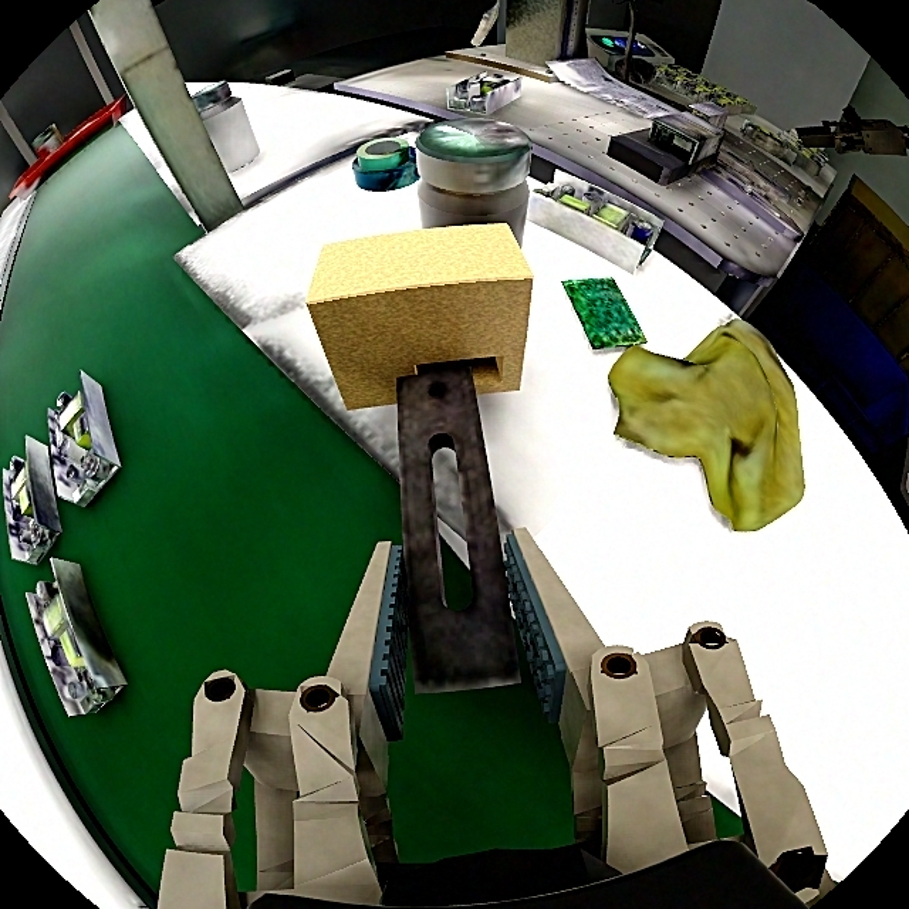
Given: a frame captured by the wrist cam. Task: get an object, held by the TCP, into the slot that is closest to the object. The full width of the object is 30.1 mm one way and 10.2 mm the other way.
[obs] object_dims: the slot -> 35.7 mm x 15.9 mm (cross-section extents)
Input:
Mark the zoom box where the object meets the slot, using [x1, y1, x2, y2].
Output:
[200, 230, 620, 650]
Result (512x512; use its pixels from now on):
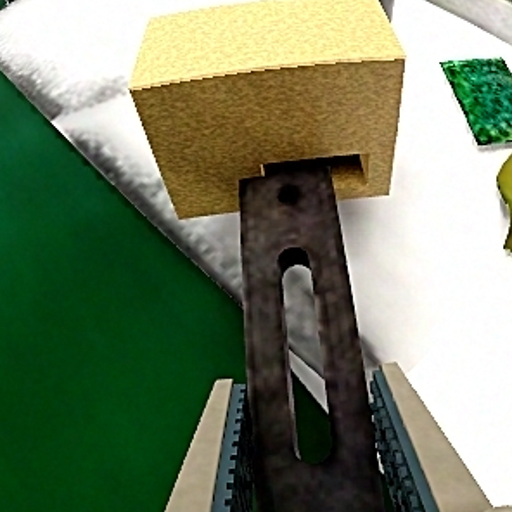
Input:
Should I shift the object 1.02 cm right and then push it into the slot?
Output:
No. Turn the object 4 deg clockwise, as seen from its back end. Then make that move, and guide it straight in.
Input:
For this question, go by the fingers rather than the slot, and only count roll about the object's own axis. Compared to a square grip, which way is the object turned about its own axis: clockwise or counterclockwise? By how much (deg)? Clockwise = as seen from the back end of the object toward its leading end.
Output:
counterclockwise, 5 deg
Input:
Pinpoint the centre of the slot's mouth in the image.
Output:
(315, 174)
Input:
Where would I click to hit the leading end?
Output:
(286, 182)
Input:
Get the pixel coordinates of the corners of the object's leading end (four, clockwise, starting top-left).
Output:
(238, 179), (329, 165), (331, 185), (245, 198)
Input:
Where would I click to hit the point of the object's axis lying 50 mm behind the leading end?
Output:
(300, 318)
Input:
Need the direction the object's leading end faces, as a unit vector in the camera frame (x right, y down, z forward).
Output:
[-0.10, -0.86, 0.50]
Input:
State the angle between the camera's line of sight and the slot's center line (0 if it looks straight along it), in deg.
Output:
47 deg
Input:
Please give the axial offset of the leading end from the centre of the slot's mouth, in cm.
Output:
0.16 cm
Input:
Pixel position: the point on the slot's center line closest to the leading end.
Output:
(316, 178)
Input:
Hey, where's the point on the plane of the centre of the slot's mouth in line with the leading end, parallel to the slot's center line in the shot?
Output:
(285, 178)
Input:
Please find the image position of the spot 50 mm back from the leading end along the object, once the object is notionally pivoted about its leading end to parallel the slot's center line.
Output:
(301, 315)
